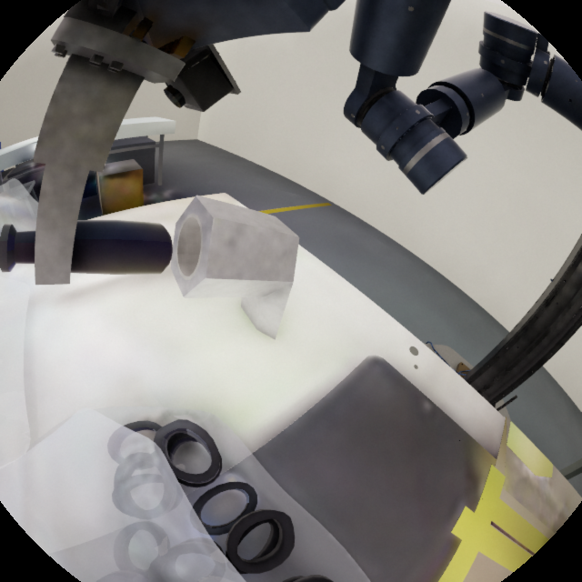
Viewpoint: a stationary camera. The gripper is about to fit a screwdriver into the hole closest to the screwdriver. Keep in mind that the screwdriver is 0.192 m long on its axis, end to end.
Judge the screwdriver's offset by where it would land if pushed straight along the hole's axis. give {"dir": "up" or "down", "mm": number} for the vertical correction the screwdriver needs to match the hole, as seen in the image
{"dir": "up", "mm": 3.0}
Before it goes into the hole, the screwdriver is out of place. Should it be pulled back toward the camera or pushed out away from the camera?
Pulled back
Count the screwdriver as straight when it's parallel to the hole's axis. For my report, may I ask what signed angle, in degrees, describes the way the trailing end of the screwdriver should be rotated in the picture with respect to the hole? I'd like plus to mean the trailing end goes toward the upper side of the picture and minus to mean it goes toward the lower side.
+3°
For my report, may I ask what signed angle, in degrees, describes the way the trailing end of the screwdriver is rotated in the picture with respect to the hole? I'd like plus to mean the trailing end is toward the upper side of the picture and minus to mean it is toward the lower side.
-3°
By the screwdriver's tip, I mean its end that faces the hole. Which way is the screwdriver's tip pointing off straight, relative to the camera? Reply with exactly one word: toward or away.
away
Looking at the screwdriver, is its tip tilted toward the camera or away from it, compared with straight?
away
